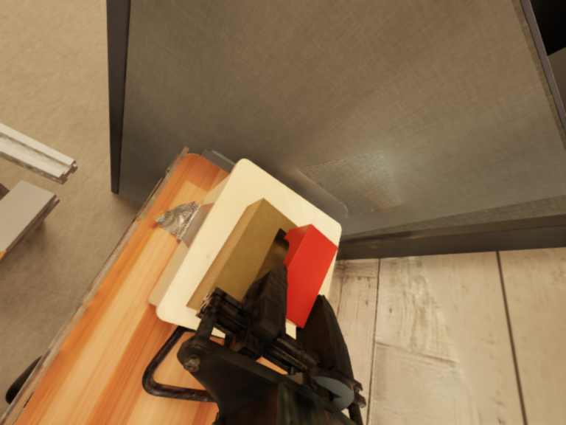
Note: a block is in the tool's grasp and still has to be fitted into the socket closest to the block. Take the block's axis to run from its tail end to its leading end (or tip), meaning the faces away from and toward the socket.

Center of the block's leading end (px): (284, 271)
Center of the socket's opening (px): (278, 272)
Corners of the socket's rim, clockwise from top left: (279, 227), (306, 248), (277, 322), (243, 302)
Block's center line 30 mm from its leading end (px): (307, 273)
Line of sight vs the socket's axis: 35 deg
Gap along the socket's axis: 8 mm
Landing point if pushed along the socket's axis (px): (278, 272)
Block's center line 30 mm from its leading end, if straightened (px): (311, 271)
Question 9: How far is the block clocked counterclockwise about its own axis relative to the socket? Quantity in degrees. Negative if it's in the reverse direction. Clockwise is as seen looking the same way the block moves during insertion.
-3
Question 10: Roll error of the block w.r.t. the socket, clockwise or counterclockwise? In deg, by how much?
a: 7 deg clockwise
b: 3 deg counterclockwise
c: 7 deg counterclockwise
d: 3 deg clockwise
d
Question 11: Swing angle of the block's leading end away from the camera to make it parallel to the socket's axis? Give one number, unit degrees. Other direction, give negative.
-6
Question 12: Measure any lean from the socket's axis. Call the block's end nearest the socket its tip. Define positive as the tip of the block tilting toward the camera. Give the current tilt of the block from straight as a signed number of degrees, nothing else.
-6
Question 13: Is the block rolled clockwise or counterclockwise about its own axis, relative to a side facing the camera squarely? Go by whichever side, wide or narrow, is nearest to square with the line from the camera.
Clockwise
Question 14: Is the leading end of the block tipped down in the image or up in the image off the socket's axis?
Up
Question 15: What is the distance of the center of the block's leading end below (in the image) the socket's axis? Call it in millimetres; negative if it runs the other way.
0
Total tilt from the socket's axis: 7 deg
